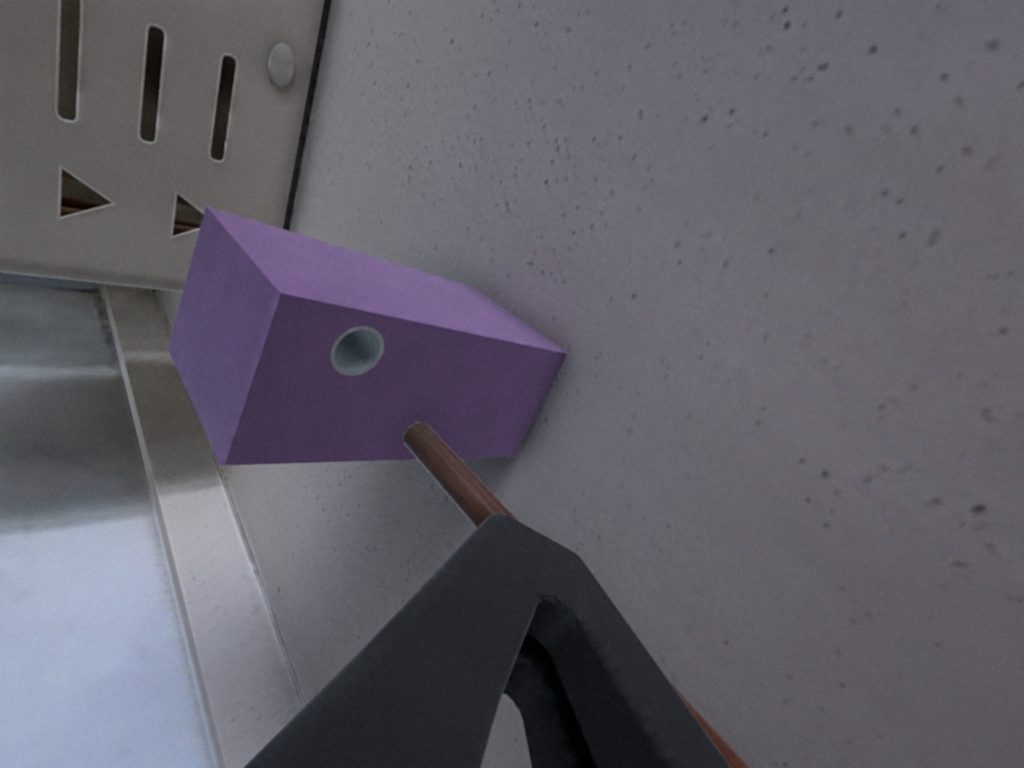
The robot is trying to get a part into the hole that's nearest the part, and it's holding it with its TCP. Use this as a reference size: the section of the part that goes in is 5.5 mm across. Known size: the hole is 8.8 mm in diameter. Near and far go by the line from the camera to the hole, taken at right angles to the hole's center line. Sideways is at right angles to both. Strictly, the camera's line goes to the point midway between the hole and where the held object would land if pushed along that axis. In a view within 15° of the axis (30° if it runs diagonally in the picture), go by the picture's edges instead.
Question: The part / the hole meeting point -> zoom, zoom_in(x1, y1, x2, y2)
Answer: zoom_in(270, 300, 500, 530)
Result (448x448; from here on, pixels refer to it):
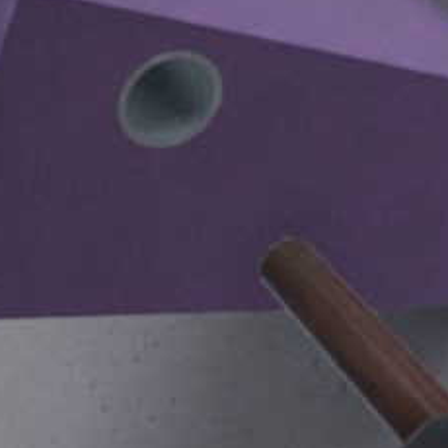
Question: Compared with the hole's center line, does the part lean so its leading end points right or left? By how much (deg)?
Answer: 0°
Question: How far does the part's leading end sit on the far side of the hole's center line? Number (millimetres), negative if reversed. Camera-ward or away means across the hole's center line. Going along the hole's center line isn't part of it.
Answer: 2.2
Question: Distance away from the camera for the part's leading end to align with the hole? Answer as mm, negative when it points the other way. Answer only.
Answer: -2.2
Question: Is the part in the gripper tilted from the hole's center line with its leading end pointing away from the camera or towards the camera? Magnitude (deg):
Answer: towards, 14°
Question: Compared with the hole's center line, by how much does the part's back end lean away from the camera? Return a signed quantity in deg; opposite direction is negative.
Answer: 14
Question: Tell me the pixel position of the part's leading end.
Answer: [278, 253]
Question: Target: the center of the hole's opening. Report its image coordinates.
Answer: [171, 100]
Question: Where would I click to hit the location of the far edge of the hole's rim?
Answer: [195, 127]
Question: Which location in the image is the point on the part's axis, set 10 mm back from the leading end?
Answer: [353, 338]
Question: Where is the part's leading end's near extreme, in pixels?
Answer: [268, 243]
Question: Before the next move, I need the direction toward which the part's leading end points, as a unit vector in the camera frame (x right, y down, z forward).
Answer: [-0.67, -0.63, 0.40]
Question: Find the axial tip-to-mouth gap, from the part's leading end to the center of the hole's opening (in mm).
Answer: 21.4 mm
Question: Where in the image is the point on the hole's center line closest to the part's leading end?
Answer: [285, 223]
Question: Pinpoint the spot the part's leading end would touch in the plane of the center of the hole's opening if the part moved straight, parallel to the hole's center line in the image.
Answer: [167, 128]
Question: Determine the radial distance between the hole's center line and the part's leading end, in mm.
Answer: 3.0 mm
